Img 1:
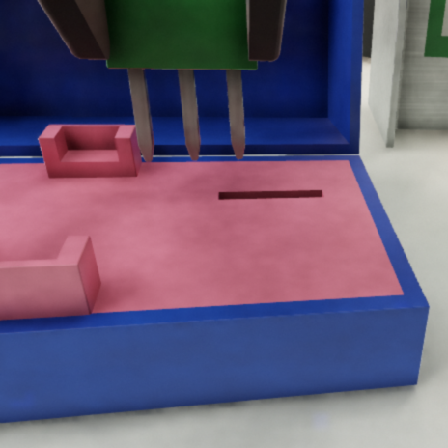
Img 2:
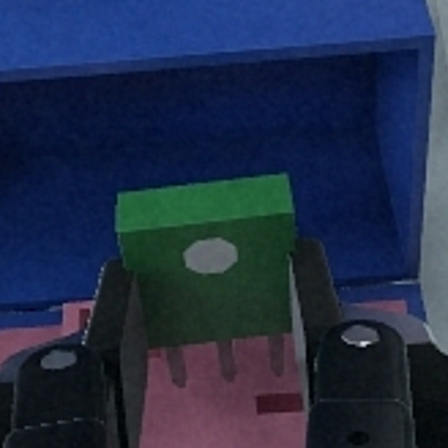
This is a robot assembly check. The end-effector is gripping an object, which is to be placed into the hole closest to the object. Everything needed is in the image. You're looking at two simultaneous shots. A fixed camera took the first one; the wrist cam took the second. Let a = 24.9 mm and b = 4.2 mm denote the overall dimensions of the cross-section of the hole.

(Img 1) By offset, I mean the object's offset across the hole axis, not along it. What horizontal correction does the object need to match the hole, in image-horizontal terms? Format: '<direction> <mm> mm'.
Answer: right 17.1 mm

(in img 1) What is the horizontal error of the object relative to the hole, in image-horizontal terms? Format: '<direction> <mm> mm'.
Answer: left 17.1 mm

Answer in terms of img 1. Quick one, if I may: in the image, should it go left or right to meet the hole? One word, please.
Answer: right

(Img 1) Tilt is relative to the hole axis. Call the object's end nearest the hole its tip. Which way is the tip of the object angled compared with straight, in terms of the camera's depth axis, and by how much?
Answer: Toward the camera, 10°

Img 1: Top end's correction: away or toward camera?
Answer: toward

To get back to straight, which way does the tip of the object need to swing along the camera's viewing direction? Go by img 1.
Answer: Away from the camera
